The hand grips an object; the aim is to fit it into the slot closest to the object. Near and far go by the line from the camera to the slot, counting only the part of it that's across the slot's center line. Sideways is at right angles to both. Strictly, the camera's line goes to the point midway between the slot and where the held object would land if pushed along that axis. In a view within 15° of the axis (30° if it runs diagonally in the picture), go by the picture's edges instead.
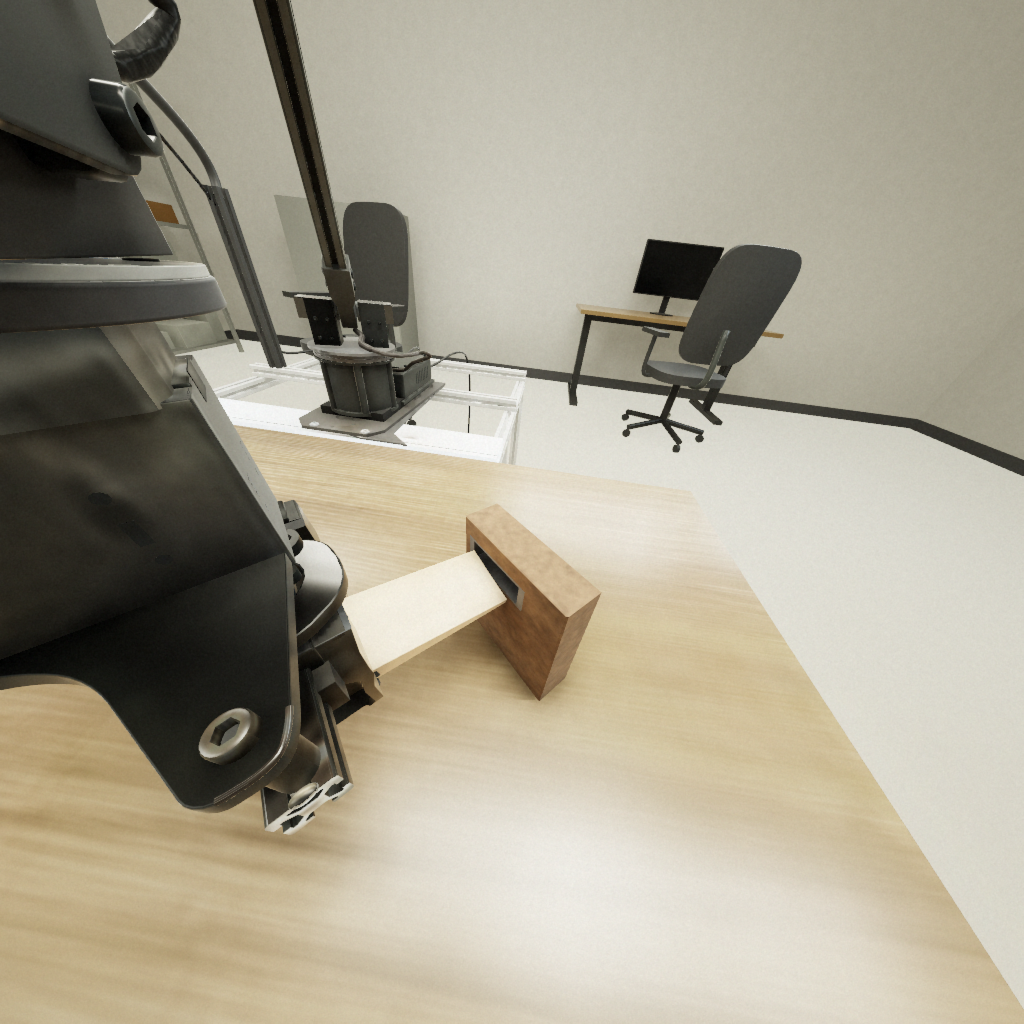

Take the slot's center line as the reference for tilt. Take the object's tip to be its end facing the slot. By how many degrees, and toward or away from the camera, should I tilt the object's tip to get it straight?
2.3 degrees, toward the camera.
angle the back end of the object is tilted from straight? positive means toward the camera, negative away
+2.3°
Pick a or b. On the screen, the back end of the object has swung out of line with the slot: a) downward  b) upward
b
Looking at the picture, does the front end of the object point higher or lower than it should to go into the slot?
lower
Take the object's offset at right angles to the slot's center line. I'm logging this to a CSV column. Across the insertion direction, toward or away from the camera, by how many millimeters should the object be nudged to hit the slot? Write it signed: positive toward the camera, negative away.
5
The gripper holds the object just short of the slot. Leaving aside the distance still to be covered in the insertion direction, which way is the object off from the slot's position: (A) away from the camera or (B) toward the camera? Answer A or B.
A
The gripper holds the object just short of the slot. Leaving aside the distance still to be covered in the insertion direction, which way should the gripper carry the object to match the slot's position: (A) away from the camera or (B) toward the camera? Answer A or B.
B
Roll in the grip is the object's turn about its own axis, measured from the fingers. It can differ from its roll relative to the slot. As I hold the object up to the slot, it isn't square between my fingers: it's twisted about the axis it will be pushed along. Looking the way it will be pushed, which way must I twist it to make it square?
Counterclockwise
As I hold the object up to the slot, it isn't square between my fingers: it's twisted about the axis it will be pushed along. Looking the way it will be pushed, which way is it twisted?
Clockwise
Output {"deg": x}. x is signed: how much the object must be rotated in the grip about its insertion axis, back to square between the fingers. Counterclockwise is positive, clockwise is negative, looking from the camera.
{"deg": 16.0}
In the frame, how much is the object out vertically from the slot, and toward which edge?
1 mm, toward the bottom edge
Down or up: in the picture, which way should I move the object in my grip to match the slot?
up
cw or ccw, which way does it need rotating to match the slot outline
ccw
